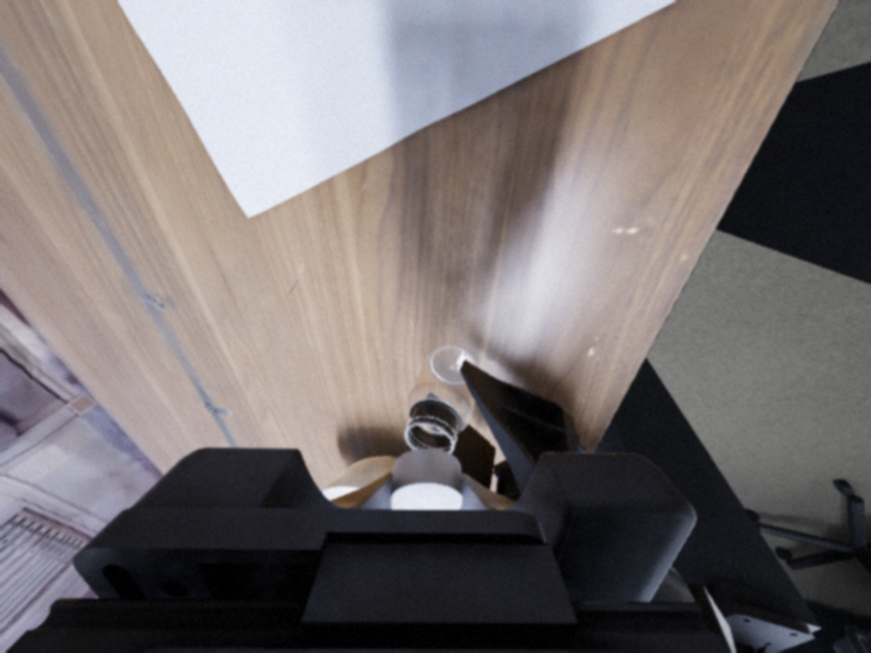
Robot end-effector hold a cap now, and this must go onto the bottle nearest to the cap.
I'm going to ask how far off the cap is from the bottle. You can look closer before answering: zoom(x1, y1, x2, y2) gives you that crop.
zoom(340, 370, 510, 540)
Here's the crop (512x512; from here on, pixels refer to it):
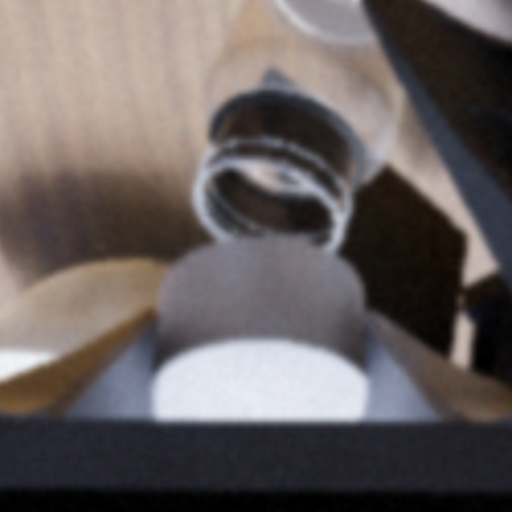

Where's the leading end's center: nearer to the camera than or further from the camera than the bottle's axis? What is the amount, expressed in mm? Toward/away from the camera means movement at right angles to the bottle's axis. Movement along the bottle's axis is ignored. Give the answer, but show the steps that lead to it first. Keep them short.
Leading end at (266, 295), bottle at (266, 216)
Gap along the axis ≈ 20.4 mm
Pushed straight on, it lands at (292, 201)
Its miss has a component of 23.1 px nearer to the camera
Scale that way ≈ 2.98 px/mm
Offset = 23.1 / 2.98 = 7.8 mm
Final answer: 7.8 mm nearer

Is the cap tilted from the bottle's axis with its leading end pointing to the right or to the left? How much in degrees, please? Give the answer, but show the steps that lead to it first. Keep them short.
Leading end at (266, 295)
10 mm back along its center line: (265, 351)
If it were straight, that would be at (250, 349)
The difference has a component of 14.9 px to the right
At about 5.86 px/mm, that's 14.9 / 5.86 = 2.5 mm
Its back end leans asin(2.5 / 10) = 14° that way, so its leading end points to the left
Final answer: 14 deg left

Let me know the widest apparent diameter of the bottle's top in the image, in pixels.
159

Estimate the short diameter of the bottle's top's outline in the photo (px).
95

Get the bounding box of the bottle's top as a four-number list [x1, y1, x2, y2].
[191, 161, 343, 267]

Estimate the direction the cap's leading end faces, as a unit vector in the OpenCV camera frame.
[-0.01, -0.54, 0.84]

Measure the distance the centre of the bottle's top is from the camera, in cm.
18.7 cm
